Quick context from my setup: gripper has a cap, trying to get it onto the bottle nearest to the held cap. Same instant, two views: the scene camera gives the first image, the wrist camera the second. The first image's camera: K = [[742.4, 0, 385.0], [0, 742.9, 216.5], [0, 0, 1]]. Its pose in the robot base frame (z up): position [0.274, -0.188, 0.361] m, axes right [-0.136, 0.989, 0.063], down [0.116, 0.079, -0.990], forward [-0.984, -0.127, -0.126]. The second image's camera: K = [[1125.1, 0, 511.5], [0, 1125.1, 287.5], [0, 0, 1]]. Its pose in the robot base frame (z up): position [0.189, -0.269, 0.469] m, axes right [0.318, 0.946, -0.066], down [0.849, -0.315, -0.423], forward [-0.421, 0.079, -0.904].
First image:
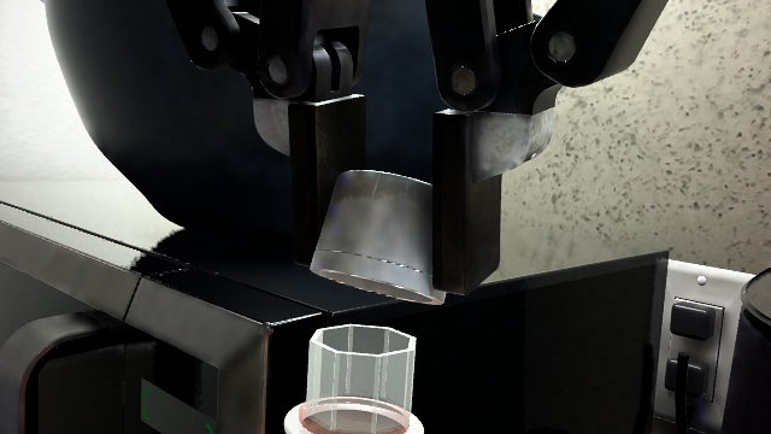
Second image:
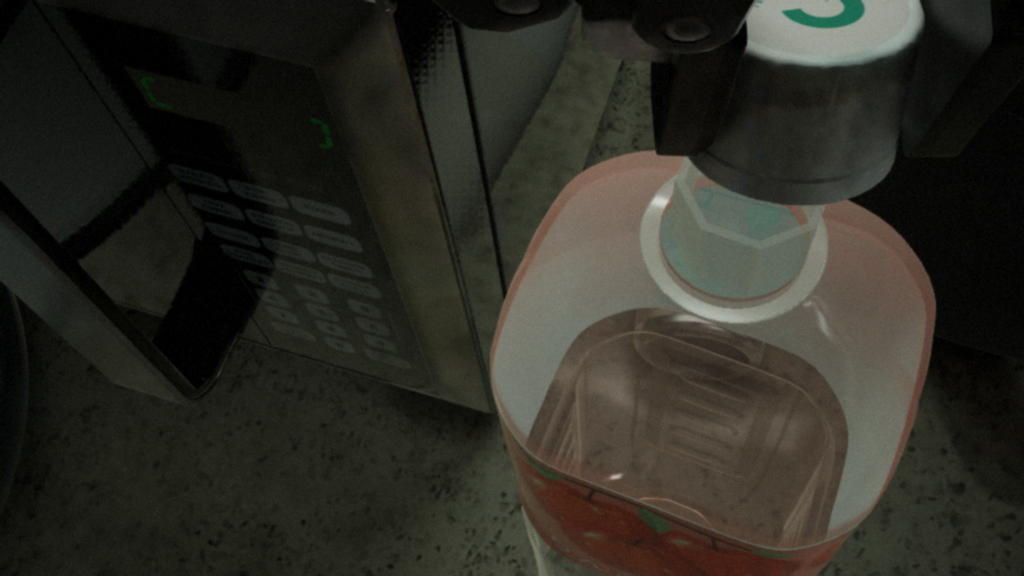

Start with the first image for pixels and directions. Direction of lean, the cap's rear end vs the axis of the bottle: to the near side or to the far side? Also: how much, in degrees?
18.1° to the far side
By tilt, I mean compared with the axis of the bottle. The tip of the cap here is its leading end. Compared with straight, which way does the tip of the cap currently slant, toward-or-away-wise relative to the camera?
Toward the camera
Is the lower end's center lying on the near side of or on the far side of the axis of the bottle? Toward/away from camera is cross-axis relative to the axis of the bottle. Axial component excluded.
Near side
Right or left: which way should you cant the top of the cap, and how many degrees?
Left, 10.7 degrees
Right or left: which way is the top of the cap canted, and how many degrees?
Right, 10.7 degrees
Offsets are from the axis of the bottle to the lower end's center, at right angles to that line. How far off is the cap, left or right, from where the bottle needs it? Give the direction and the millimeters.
1.9 mm right
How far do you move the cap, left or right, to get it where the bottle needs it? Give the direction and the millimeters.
1.9 mm left
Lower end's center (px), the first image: (376,287)
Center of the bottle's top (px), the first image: (364,339)
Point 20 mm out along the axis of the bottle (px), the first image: (369,253)
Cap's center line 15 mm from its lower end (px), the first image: (392,223)
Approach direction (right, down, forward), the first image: [-0.06, 0.99, 0.13]
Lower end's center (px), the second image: (786,141)
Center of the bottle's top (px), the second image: (755,179)
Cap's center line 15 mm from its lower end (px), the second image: (801,54)
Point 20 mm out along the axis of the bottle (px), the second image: (773,107)
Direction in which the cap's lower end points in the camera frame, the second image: [0.03, 0.72, 0.70]
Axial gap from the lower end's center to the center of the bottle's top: 12.7 mm
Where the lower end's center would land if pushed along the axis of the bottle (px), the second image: (774,185)
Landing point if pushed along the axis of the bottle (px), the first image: (372,342)
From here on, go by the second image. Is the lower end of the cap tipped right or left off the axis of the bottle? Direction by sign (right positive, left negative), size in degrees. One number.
4.8
